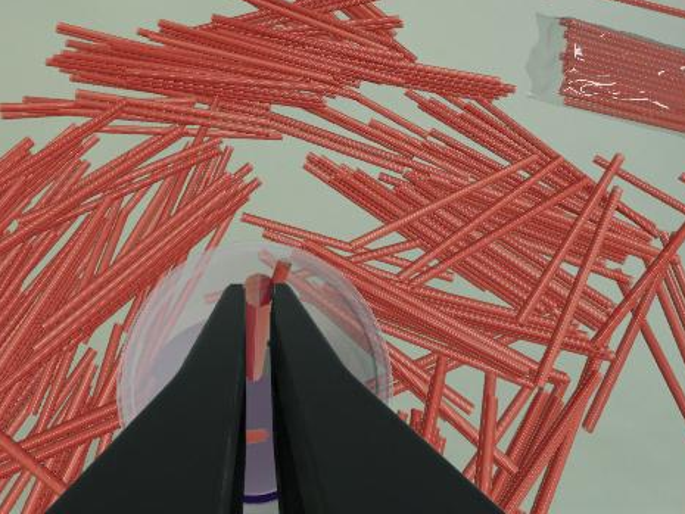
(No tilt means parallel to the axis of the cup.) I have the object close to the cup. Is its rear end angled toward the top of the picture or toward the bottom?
Bottom
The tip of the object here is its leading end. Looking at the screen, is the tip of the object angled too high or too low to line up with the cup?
Too high
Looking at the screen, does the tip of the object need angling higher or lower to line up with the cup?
Lower
